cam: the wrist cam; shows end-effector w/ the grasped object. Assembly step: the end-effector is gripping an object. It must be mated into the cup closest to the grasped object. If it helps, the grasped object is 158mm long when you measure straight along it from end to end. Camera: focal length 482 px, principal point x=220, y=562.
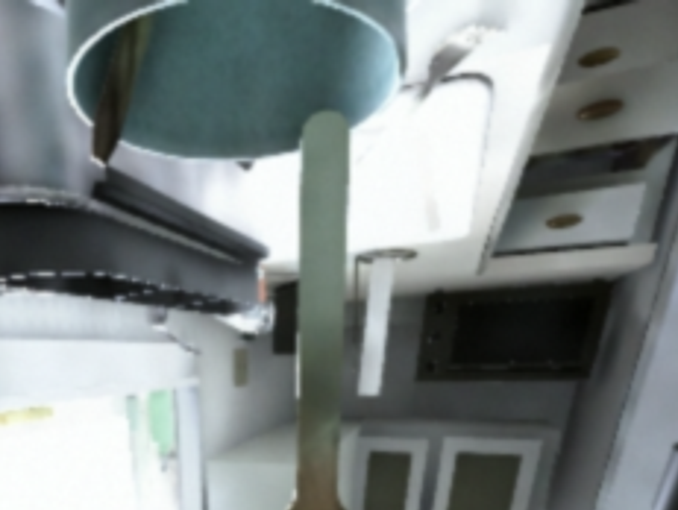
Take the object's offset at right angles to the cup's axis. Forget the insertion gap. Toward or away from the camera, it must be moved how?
Toward the camera
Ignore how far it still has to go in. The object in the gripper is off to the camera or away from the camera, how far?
Away from the camera, 6.3 mm.
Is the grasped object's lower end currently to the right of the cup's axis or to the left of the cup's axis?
Right
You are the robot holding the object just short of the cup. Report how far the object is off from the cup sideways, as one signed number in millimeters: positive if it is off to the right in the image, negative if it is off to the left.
+25.5 mm
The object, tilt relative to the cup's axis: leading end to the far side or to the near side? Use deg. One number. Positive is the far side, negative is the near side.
7
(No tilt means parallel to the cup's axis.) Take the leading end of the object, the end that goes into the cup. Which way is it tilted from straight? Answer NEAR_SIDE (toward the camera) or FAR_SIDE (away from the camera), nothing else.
FAR_SIDE
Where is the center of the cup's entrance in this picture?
x=234, y=101
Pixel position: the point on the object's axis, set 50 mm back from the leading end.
x=321, y=308
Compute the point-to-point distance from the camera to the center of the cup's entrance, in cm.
18.4 cm
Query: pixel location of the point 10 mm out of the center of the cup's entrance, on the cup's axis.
x=234, y=147
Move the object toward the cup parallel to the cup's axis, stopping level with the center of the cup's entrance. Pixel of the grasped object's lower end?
x=326, y=105
